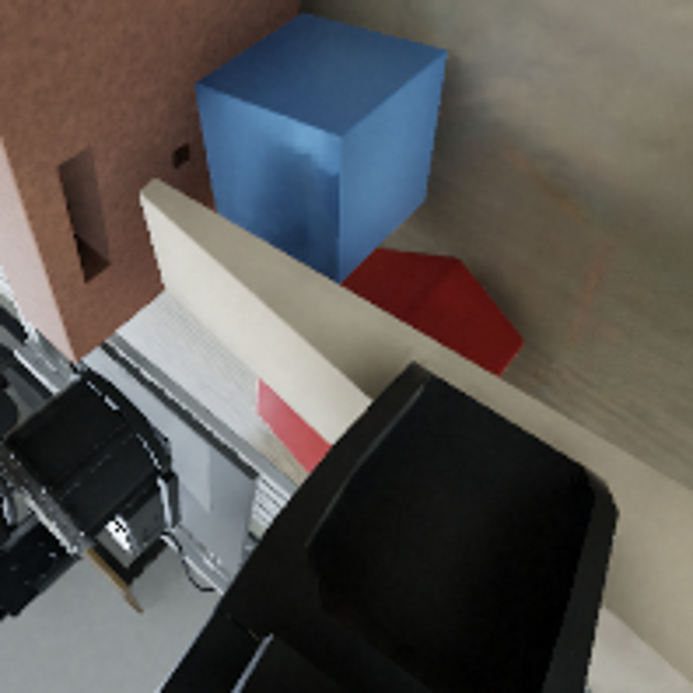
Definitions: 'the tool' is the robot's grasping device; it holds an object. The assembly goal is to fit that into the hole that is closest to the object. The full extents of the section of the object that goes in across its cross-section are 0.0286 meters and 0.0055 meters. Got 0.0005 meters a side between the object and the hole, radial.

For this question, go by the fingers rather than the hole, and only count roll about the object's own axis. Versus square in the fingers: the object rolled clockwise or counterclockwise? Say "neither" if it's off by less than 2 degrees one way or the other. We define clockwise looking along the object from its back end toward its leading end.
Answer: counterclockwise
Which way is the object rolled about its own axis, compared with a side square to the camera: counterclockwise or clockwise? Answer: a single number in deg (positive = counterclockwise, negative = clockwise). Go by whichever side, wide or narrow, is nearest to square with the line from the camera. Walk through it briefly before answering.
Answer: Across its leading end, its midline runs from (151, 246) to (168, 231)
Square to the camera, that would run from (152, 248) to (167, 229)
So it's rolled about 20° clockwise
Final answer: -20
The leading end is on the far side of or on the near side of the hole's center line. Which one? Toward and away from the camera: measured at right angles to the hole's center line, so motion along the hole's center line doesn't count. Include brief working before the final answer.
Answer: Leading end at (159, 238), hole at (88, 222)
Gap along the axis ≈ 11.3 mm
Pushed straight in, it lands at (112, 200)
Its miss has a component of 5.5 px to the far side
Scale that way ≈ 3.43 px/mm
Offset = 5.5 / 3.43 = 1.6 mm
Final answer: far side
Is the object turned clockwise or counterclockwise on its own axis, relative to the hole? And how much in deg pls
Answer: counterclockwise, 8 degrees
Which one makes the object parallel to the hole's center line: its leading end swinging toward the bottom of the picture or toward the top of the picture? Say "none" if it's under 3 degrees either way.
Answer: none
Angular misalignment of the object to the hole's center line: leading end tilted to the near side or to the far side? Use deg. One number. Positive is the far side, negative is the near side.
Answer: -1
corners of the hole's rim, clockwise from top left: (56, 166), (91, 144), (111, 264), (85, 284)
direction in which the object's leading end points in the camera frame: [-0.76, -0.60, 0.27]
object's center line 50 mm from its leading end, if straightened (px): (413, 439)
